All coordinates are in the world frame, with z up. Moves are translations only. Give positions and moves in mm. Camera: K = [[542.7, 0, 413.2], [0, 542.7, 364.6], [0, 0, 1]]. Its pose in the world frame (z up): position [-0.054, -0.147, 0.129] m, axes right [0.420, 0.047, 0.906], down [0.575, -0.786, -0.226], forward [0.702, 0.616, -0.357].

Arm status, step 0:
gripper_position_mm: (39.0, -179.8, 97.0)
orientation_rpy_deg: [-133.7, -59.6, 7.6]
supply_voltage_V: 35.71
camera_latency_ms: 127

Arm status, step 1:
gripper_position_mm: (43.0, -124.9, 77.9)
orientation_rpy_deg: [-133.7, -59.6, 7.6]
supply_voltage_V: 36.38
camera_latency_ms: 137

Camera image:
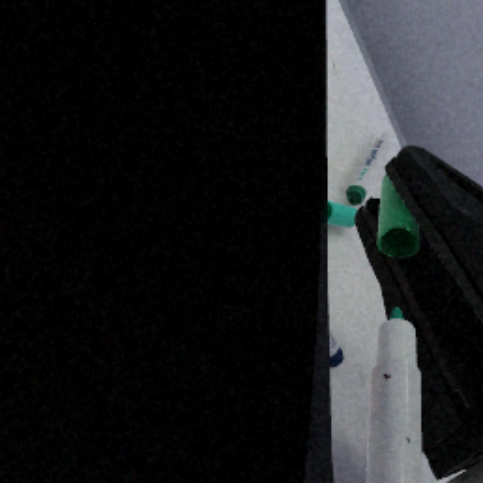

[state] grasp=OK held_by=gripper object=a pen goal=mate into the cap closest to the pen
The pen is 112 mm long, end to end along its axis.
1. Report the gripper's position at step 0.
(39.0, -179.8, 97.0)
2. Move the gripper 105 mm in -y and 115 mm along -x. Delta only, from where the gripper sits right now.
(-115.0, -105.0, 0.0)
